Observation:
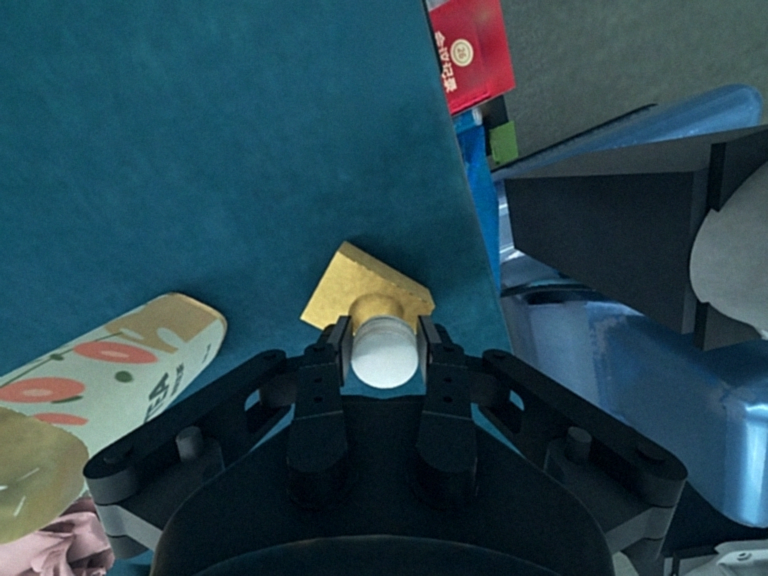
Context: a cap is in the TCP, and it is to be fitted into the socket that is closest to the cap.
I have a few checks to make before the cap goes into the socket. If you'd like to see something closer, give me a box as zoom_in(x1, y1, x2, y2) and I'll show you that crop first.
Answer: zoom_in(320, 260, 440, 380)
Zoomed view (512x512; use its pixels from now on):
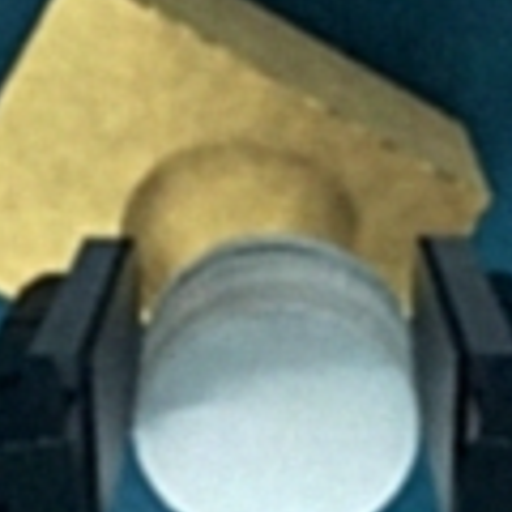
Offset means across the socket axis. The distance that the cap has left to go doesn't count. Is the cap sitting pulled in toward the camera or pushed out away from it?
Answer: Pulled in toward the camera, 2 mm.
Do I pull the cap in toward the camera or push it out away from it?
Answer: Push it out away from the camera, 2 mm.
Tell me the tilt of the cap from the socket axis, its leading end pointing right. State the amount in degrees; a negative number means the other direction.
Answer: 0
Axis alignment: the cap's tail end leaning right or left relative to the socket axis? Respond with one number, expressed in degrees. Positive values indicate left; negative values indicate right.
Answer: 0
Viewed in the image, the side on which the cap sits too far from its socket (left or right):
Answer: Right
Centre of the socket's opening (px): (239, 247)
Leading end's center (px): (276, 354)
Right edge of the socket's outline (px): (362, 253)
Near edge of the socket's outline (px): (244, 133)
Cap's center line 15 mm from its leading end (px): (276, 418)
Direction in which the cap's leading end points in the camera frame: [0.00, -0.36, 0.93]
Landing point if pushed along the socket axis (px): (278, 239)
